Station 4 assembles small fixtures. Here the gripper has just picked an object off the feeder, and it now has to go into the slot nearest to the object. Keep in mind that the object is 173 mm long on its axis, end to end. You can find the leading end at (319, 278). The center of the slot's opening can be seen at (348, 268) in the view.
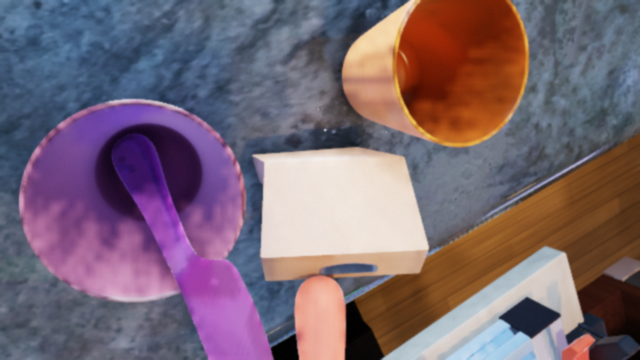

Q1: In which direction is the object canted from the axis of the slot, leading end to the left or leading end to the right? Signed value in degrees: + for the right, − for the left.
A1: +1

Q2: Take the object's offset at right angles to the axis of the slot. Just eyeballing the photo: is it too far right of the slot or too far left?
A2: It's too far left.

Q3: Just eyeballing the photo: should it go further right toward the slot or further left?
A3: It should go further right.

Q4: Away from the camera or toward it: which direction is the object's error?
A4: Away from the camera.

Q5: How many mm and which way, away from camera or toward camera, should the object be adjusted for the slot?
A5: 4.4 mm toward the camera.
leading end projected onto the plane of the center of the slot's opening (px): (319, 275)
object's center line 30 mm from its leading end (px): (322, 342)
